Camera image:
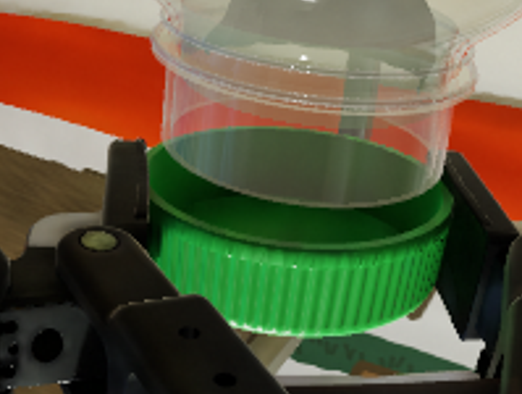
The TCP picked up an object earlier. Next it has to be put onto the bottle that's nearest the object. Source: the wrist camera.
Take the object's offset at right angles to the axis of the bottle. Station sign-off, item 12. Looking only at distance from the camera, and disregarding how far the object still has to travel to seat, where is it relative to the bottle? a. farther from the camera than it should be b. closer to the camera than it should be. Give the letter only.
a

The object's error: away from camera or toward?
Away from the camera.

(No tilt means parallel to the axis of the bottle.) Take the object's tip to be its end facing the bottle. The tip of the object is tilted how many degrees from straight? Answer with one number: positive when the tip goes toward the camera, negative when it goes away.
-2.9°
